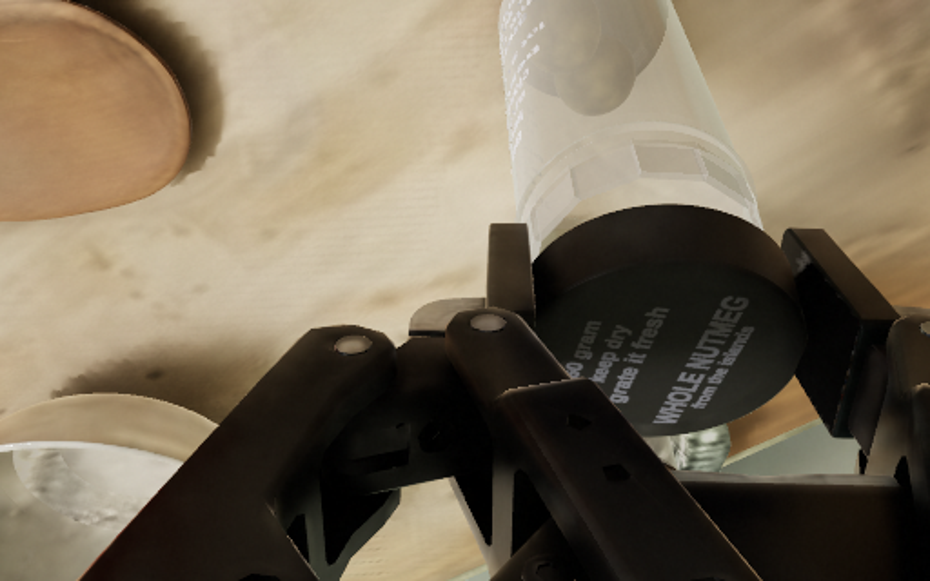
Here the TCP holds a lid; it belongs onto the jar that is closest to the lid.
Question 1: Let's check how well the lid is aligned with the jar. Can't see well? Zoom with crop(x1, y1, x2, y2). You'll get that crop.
crop(410, 50, 850, 490)
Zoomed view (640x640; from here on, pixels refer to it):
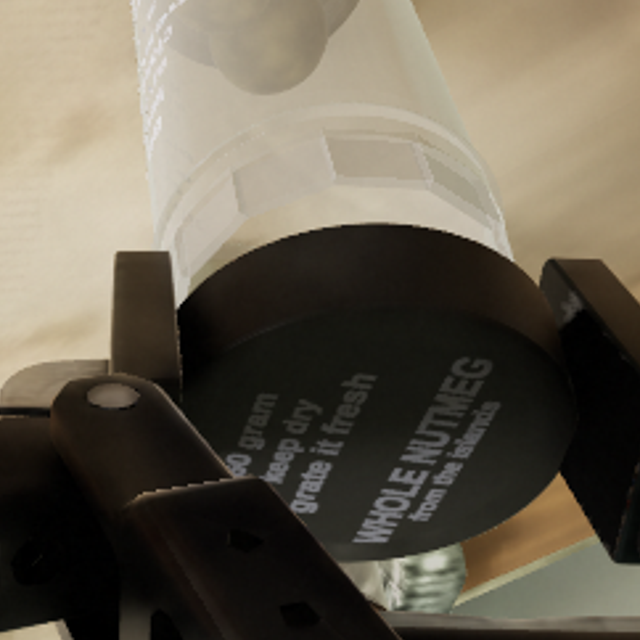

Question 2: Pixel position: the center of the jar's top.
(342, 318)

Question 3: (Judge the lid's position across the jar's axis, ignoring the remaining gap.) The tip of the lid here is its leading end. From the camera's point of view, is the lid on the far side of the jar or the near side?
The far side

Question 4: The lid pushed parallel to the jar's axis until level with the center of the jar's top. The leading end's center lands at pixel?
(348, 353)

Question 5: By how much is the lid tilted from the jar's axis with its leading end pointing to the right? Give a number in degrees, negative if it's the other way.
+6

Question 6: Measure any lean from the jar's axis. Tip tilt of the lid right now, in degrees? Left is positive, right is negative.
-6°

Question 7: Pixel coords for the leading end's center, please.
(352, 368)

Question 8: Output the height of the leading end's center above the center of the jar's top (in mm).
3

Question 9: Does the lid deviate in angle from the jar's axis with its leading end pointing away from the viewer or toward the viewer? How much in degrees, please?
3 degrees toward

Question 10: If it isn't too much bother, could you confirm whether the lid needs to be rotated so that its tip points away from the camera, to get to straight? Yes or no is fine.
Yes

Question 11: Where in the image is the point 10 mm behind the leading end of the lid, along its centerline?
(360, 429)

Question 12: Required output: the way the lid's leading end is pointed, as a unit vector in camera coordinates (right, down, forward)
[0.04, -0.74, 0.67]
